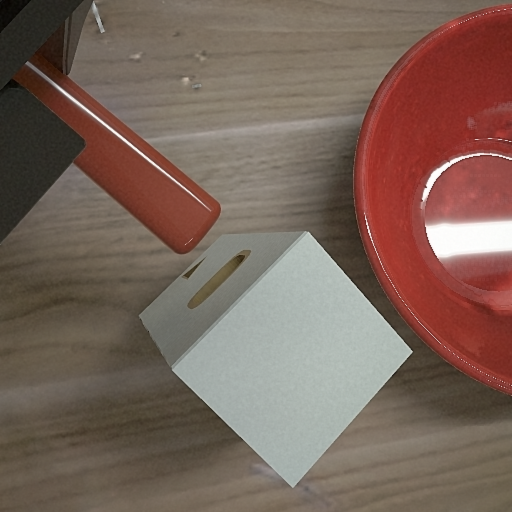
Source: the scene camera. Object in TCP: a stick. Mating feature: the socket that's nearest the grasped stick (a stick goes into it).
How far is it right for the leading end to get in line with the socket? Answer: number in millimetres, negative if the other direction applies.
-6.0
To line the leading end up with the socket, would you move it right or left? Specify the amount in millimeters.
6.0 mm left
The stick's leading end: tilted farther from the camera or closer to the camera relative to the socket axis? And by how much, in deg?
3° farther
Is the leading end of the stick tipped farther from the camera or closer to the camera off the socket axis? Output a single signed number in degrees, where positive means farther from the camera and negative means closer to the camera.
+3
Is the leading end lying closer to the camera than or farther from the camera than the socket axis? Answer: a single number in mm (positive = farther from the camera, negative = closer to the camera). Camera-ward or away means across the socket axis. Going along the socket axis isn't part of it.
+0.1
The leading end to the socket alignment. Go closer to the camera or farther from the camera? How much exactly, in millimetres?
0.1 mm closer
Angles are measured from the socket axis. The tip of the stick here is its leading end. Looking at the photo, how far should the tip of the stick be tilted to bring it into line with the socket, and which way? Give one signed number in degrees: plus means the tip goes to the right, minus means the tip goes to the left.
-7°
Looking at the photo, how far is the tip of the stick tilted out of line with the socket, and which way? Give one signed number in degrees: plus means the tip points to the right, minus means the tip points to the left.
7°
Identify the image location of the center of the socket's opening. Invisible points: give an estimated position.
x=218, y=278
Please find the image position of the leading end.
x=204, y=234
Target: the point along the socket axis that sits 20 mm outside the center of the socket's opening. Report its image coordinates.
x=174, y=231
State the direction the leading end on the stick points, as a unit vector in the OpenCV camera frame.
[0.72, 0.63, 0.28]
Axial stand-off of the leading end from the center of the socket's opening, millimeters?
13.0 mm
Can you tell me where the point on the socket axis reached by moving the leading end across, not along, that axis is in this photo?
x=190, y=248
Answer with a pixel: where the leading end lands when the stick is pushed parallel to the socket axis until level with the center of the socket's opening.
x=232, y=265
